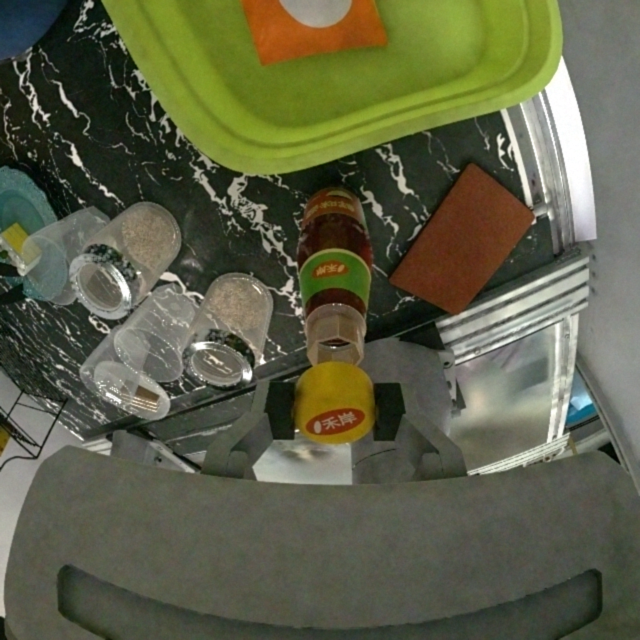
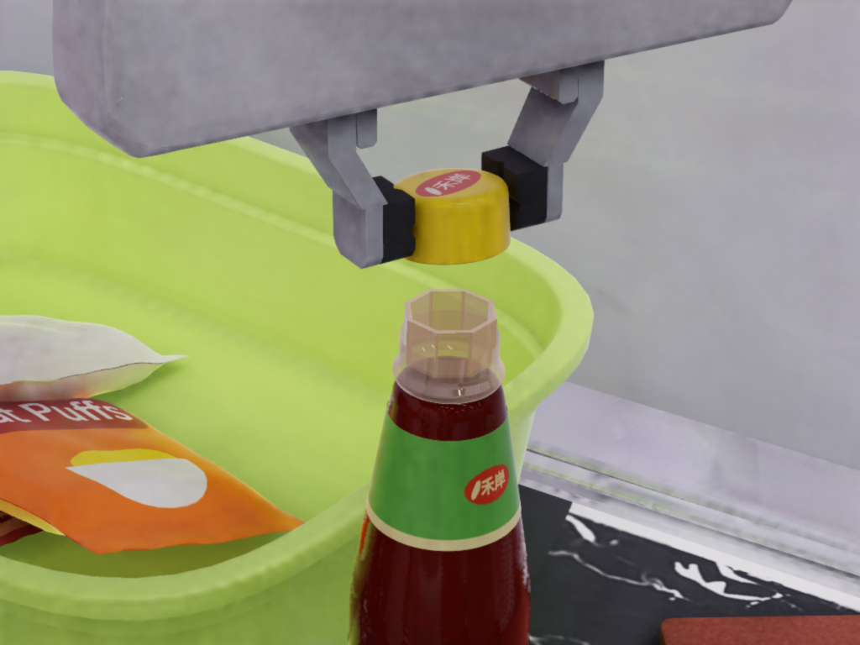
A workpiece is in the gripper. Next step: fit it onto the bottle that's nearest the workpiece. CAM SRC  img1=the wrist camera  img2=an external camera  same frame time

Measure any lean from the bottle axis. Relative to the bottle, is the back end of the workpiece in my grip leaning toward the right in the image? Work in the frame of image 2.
No
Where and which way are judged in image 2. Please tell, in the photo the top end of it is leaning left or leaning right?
left
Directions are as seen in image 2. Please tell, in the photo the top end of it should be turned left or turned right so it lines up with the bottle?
right
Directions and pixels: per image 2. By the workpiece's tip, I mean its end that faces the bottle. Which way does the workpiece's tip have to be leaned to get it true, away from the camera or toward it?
Away
